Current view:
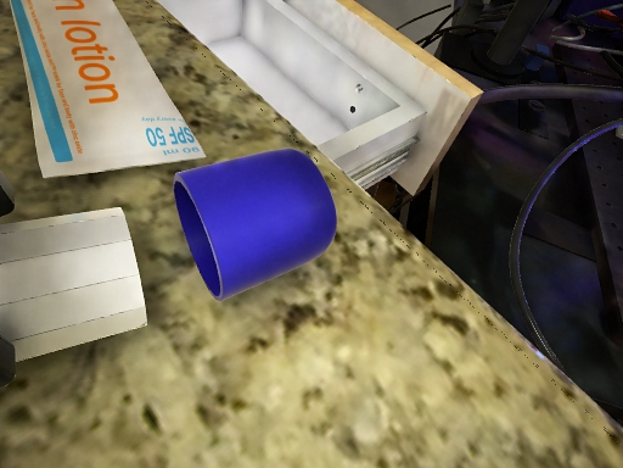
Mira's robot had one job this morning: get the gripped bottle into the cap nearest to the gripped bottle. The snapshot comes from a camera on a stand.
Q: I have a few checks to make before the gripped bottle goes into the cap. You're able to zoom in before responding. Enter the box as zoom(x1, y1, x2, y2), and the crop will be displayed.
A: zoom(0, 90, 290, 380)
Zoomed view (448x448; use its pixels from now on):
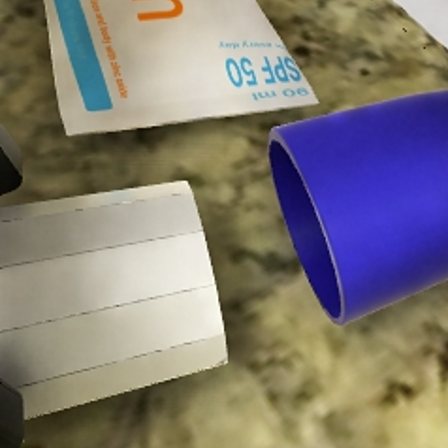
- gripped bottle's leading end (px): x=206, y=273
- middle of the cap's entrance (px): x=304, y=230
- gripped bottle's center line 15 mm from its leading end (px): x=107, y=294
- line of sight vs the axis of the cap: 81°
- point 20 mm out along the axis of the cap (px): x=188, y=269
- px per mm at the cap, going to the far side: 0.9
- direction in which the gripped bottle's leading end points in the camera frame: [0.87, -0.20, 0.46]
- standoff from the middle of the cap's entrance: 17.6 mm
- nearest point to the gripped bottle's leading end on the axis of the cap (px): x=203, y=264
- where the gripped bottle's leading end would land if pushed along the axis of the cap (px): x=304, y=240
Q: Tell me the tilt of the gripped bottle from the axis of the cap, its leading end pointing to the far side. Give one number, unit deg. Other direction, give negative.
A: +3
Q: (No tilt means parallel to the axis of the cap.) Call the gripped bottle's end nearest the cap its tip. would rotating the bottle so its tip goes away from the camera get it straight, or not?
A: no
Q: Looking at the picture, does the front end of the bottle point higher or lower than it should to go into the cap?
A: lower
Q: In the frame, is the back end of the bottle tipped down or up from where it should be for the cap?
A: up
